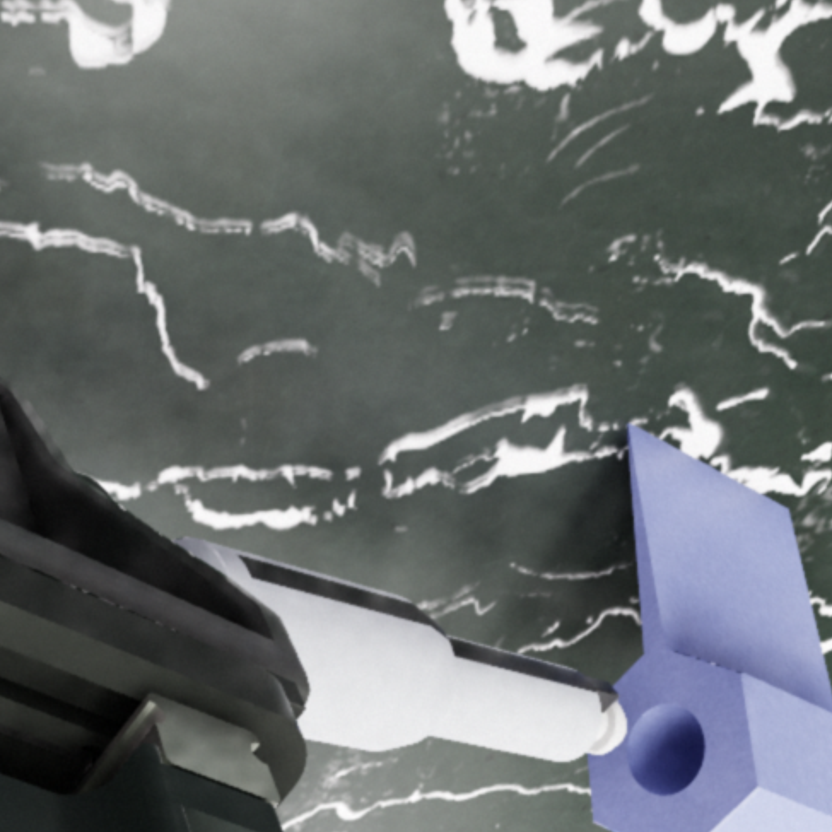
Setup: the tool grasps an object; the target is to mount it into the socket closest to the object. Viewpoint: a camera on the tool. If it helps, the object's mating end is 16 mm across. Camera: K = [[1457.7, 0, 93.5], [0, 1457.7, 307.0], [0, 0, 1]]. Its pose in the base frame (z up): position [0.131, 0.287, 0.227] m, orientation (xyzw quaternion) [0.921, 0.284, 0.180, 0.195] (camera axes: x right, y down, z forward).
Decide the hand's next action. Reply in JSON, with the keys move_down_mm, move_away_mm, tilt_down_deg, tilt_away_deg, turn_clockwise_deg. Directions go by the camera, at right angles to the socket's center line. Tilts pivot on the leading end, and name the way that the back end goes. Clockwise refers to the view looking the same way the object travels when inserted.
{"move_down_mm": 0.1, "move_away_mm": -0.2, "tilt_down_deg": -5, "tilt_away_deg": 9, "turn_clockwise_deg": 0}

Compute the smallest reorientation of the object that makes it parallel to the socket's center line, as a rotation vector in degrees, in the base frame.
[1, -10, -1]

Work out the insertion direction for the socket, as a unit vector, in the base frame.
[1.00, 0.08, 0.00]
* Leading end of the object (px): [608, 725]
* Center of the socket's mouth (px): [665, 748]
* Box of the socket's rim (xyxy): [627, 703, 704, 795]
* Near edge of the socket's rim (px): [702, 764]
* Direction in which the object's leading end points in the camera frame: [0.77, 0.30, 0.56]
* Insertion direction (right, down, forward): [0.82, 0.39, 0.42]
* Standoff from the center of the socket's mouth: 15.4 mm
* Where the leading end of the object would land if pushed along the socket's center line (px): [664, 747]
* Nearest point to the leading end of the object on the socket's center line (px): [608, 726]
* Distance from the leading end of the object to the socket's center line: 0.2 mm
